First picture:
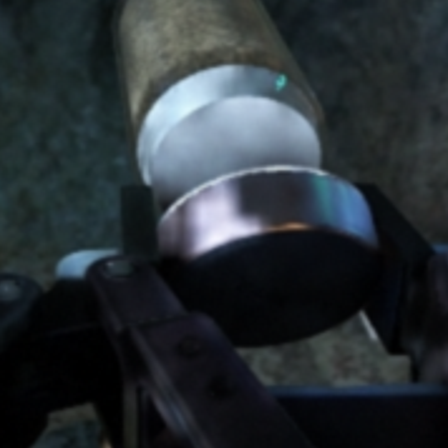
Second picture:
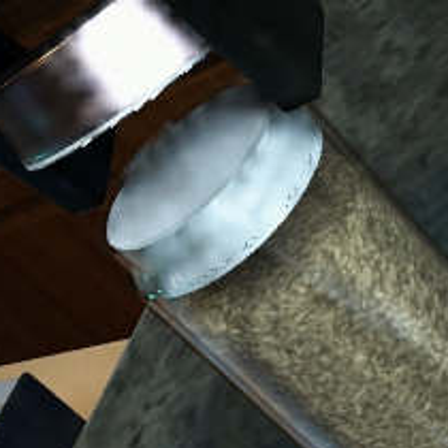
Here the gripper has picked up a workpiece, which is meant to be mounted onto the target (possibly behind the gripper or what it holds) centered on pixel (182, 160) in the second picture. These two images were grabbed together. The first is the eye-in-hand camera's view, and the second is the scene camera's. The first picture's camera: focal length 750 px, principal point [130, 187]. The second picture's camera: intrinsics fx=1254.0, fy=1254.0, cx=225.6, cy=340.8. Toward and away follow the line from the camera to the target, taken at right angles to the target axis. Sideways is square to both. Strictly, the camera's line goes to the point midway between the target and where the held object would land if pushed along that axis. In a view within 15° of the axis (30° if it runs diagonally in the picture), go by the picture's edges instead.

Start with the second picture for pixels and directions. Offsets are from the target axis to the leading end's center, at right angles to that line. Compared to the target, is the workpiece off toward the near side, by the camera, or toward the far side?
Toward the far side, 8 mm.

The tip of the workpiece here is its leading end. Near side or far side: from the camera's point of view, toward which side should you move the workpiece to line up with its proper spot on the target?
Near side

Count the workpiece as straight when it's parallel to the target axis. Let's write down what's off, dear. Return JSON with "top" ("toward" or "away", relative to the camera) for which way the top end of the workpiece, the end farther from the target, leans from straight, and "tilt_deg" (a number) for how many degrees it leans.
{"top": "away", "tilt_deg": 11}

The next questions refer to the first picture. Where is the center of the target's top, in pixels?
[237, 174]

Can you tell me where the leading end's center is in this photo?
[259, 236]

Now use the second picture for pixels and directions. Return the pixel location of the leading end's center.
[136, 90]

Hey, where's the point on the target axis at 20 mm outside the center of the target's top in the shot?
[99, 74]

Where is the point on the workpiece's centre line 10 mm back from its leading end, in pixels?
[100, 40]

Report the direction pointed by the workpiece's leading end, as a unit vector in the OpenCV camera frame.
[0.57, 0.76, 0.30]

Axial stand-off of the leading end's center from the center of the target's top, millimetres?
11 mm

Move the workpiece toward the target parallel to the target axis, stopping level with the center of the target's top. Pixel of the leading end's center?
[180, 137]

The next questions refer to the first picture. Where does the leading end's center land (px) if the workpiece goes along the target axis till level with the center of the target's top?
[248, 203]
